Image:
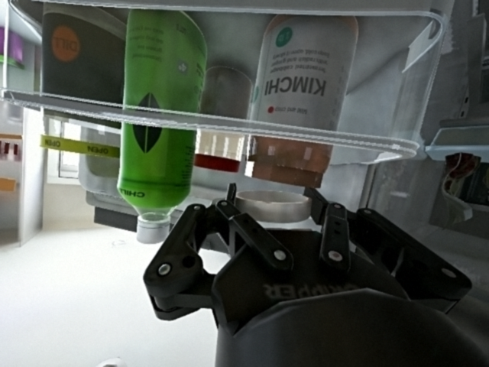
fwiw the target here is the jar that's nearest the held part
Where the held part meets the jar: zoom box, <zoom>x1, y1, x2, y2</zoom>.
<zoom>190, 90, 360, 260</zoom>
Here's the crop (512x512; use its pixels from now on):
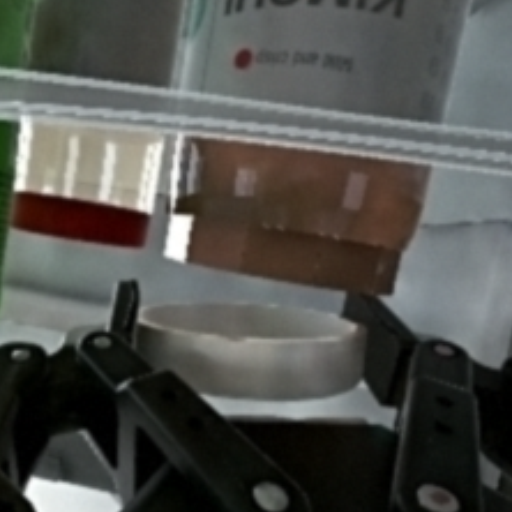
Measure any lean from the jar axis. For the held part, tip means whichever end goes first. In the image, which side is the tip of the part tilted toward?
Left
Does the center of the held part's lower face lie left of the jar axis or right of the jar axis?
left
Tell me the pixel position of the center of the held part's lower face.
(243, 317)
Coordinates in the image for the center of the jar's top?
(272, 273)
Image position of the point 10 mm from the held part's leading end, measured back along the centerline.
(242, 347)
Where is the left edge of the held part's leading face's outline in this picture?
(133, 309)
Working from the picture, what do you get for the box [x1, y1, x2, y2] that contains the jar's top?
[165, 255, 391, 295]
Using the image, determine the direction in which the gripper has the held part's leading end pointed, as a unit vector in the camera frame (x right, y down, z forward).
[0.03, -1.00, -0.09]
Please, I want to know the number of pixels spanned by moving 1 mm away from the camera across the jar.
0.2
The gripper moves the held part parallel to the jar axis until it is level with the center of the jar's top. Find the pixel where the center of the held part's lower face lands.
(252, 269)
